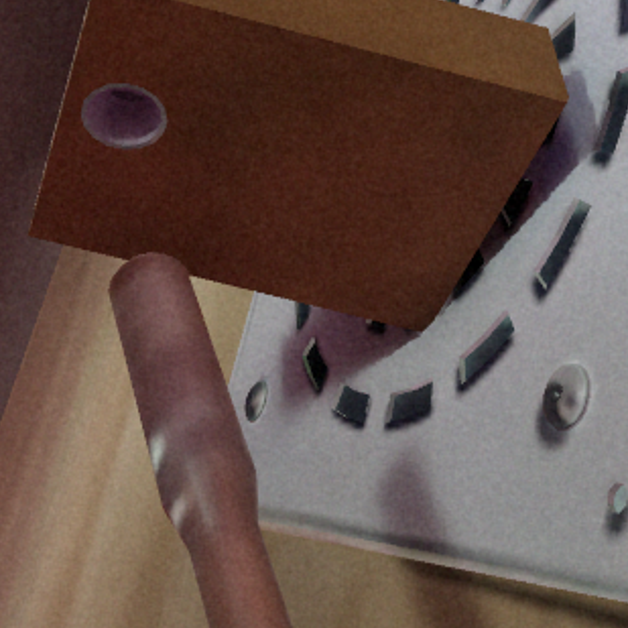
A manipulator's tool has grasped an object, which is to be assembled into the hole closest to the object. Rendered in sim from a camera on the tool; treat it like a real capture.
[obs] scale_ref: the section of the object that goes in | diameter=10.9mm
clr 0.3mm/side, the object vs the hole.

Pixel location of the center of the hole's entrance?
[124, 117]
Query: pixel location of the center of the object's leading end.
[147, 280]
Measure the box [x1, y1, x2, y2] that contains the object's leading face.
[107, 249, 186, 310]
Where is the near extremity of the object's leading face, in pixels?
[151, 248]
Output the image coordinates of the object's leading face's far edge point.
[143, 311]
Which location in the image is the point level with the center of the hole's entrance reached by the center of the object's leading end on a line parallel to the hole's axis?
[166, 138]
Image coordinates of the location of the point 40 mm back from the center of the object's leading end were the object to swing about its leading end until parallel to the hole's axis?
[109, 565]
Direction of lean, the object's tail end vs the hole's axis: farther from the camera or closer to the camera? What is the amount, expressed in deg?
closer, 7°
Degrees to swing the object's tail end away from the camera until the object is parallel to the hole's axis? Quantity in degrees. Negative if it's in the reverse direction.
+7
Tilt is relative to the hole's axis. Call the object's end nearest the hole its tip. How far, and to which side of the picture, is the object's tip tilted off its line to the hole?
17° to the left
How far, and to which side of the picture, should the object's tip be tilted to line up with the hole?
17° to the right
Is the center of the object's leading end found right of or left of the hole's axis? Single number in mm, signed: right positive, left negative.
+7.0
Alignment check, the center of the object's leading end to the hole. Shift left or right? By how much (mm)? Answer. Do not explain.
left, 7.0 mm
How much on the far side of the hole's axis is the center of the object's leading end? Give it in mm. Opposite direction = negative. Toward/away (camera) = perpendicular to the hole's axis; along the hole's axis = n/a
+2.9
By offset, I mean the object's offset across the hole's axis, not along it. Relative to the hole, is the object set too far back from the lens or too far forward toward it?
Too far back from the lens, 2.9 mm.
